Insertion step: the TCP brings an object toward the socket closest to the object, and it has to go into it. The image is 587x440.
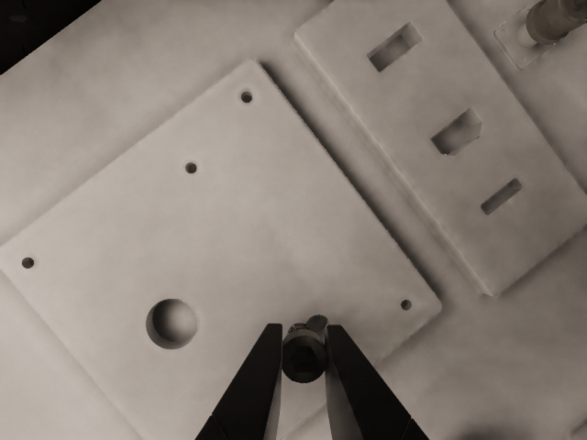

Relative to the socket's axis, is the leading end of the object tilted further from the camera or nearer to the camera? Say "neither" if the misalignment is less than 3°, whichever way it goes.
further

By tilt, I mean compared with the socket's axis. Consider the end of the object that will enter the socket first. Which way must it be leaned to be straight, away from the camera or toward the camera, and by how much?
Toward the camera, 5.0°

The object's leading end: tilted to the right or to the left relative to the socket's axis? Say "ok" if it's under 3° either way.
ok

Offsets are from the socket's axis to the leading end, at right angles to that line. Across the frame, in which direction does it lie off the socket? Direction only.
left

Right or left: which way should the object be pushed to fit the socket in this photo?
It should be pushed to the right.

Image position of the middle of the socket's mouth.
[318, 327]

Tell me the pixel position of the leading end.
[299, 334]

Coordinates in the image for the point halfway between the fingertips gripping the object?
[298, 338]

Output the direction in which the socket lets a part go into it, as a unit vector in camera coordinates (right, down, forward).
[-0.06, -0.03, 1.00]

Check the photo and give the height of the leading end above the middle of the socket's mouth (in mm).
2.9 mm

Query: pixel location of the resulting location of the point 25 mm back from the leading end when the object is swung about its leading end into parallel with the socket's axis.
[306, 363]

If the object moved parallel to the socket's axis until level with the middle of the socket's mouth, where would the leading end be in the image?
[298, 331]
